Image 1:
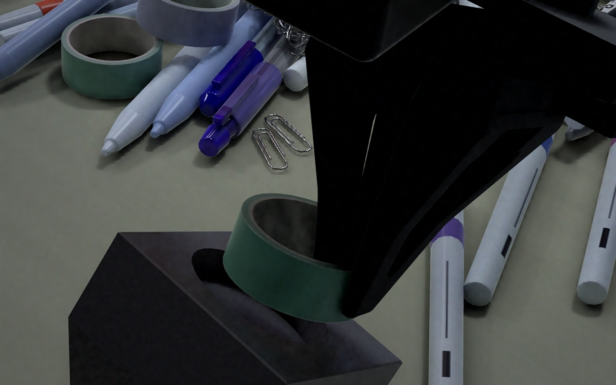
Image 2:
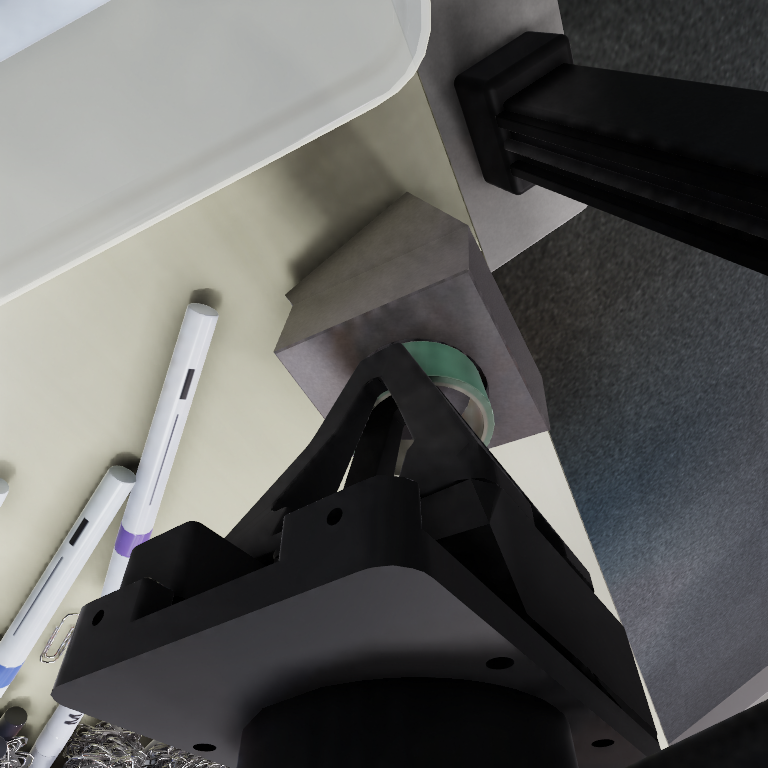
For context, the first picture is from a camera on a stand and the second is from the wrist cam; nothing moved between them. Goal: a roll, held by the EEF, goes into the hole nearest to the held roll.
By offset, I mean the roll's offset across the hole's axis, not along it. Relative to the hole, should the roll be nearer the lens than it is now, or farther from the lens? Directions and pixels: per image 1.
Farther
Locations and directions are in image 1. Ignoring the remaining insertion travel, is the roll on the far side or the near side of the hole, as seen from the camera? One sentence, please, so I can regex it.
It is on the near side.
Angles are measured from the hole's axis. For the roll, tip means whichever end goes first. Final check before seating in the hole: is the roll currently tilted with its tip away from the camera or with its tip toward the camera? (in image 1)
It is tilted with its tip 7° away from the camera.
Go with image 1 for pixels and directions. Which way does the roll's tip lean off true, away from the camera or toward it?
Away
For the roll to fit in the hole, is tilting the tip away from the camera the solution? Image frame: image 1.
No
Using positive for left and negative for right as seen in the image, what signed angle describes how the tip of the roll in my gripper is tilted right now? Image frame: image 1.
-10°
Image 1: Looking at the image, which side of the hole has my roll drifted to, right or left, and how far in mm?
Right, 6 mm
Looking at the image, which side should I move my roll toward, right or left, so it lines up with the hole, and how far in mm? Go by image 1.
Left, 6 mm
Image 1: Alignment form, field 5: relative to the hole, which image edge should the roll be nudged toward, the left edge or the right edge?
Left edge
